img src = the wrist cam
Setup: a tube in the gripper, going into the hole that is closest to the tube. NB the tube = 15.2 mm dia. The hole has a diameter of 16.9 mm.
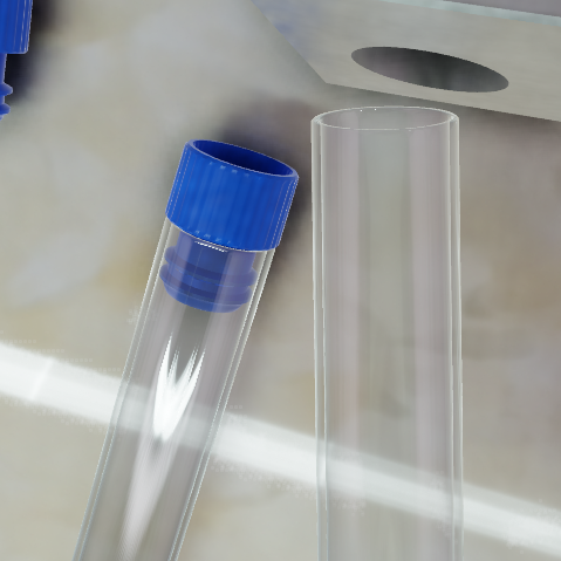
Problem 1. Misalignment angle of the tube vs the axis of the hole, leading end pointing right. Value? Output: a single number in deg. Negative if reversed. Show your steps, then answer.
Leading end at (384, 119)
30 mm back along its center line: (388, 410)
If it were straight, that would be at (326, 404)
The difference has a component of 62.2 px right
At about 9.77 px/mm, that's 62.2 / 9.77 = 6.4 mm
Its rear end leans asin(6.4 / 30) = 12° that way, so its leading end points left
Answer: -12
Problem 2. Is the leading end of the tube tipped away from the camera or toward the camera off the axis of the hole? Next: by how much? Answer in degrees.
0°
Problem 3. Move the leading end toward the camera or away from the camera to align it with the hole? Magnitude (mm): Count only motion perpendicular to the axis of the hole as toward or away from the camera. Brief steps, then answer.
Leading end at (384, 119), hole at (429, 70)
Gap along the axis ≈ 6.3 mm
Pushed straight in, it lands at (396, 59)
Its miss has a component of 4.9 px toward the camera
Scale that way ≈ 2.12 px/mm
Offset = 4.9 / 2.12 = 2.3 mm
Answer: Away, 2.3 mm
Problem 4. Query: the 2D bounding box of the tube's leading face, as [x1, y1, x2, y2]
[311, 105, 458, 130]
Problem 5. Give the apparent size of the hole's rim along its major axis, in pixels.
160 px
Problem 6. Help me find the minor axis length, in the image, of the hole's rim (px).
35 px
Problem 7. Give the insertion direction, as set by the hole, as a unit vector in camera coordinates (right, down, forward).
[0.20, -0.98, 0.02]
